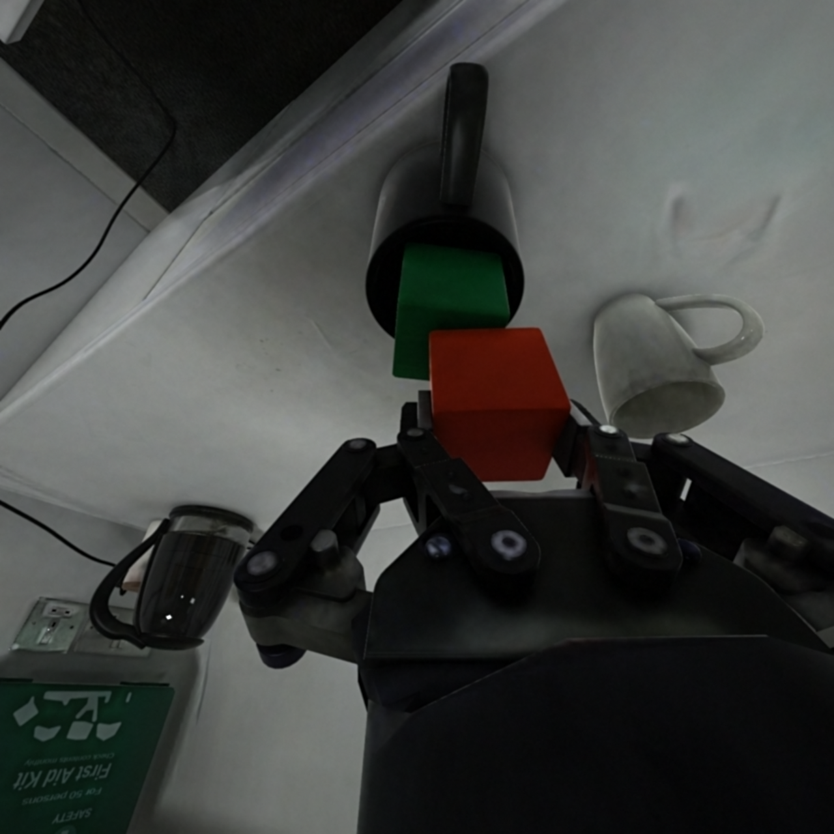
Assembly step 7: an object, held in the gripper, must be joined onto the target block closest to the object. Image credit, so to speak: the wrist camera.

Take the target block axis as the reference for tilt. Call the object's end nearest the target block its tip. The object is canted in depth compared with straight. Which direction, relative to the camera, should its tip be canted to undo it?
Toward the camera
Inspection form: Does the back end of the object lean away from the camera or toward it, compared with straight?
The back end leans 6° toward the camera.
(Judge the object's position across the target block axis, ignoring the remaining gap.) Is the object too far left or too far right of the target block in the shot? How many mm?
Right, 16.5 mm
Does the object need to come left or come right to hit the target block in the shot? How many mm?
Left, 16.5 mm
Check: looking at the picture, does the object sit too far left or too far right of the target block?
Too far right
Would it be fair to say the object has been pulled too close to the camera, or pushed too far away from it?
pushed
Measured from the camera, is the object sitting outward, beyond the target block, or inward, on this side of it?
Outward
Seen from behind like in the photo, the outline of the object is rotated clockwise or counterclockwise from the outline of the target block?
counterclockwise
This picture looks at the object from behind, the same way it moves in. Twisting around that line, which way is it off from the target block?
Counterclockwise.
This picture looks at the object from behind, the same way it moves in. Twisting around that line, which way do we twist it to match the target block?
Clockwise.
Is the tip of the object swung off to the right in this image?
No.
